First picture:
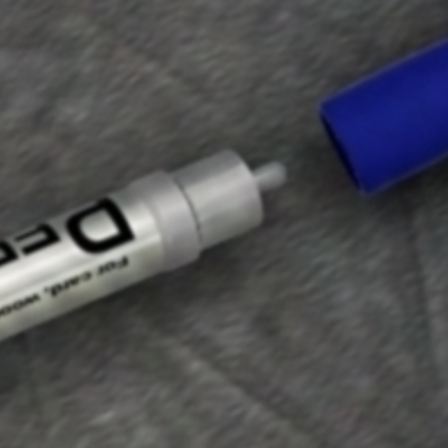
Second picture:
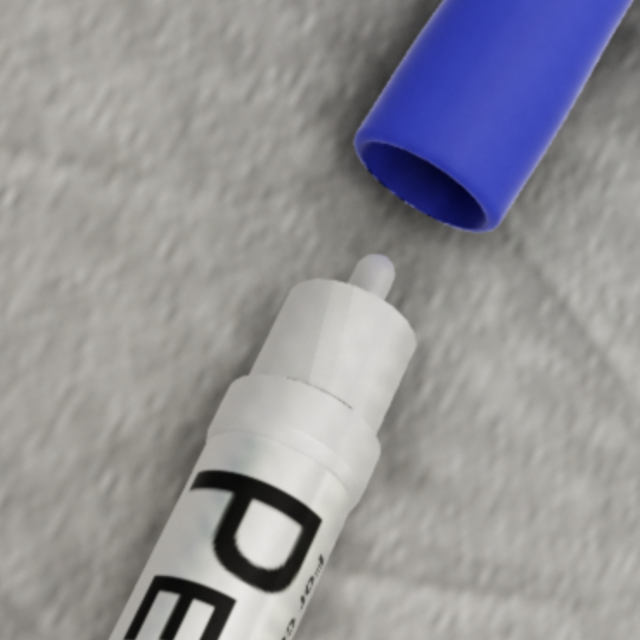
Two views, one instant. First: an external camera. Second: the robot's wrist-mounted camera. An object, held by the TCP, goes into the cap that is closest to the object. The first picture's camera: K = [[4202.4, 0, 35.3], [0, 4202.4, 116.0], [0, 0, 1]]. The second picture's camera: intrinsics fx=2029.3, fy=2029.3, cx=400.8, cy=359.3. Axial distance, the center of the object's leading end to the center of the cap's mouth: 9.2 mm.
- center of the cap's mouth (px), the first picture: [340, 150]
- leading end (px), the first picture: [285, 169]
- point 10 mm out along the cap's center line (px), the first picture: [283, 179]
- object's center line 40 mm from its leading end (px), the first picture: [59, 265]
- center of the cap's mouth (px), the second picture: [423, 186]
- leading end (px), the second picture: [382, 258]
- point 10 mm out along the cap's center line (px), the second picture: [370, 269]
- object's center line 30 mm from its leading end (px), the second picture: [257, 521]
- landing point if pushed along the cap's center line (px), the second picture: [431, 180]
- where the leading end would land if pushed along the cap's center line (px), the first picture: [337, 142]

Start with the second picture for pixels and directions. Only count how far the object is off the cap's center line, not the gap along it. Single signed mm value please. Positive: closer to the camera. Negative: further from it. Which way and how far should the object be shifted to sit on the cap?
-2.8

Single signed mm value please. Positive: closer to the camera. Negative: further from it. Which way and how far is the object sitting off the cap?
2.8

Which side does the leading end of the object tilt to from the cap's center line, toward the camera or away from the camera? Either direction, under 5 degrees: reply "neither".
away

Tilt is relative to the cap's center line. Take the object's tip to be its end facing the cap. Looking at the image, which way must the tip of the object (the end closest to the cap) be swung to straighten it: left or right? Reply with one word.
right

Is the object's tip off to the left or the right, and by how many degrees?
The left, 6.0°

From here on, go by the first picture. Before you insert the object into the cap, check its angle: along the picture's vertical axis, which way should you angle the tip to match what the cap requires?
Up

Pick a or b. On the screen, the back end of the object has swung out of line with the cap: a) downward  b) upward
b
